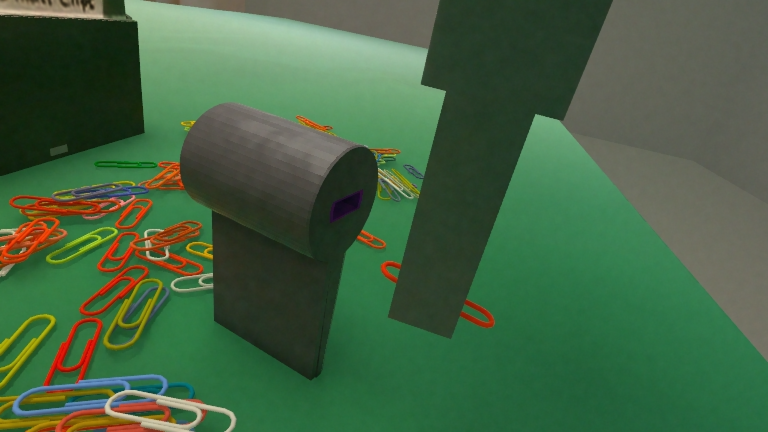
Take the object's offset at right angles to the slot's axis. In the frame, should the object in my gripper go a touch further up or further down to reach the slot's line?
up
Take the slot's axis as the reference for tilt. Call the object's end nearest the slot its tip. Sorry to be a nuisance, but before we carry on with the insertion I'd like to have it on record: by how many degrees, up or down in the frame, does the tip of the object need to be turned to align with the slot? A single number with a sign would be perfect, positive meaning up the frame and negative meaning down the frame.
-3.2°
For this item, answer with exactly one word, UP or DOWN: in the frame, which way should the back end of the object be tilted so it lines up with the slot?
UP
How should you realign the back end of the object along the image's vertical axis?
Tilt it up
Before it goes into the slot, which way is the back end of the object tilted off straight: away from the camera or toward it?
The back end is tilted 18.7° away from the camera.
